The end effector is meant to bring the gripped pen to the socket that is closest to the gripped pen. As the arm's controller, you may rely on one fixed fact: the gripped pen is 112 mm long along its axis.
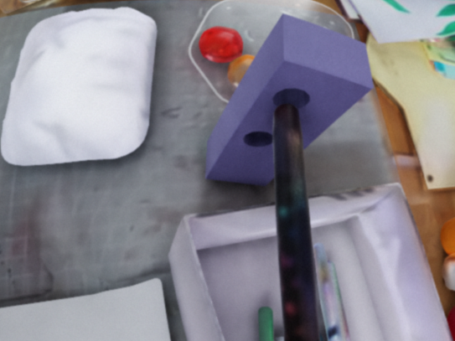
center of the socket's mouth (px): [291, 99]
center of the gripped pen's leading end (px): [285, 107]

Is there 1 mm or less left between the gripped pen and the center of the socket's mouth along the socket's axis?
yes
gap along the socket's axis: 0.5 mm
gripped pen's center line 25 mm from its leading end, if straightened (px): [288, 164]
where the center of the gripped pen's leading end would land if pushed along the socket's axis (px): [285, 106]

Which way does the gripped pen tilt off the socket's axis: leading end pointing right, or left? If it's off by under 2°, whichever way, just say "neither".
neither

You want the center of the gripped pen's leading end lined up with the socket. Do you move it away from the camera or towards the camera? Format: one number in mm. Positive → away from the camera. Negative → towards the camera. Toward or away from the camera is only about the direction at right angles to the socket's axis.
-4.4

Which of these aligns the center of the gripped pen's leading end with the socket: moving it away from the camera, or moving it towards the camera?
towards

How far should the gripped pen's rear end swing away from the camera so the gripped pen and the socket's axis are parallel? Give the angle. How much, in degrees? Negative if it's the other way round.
0
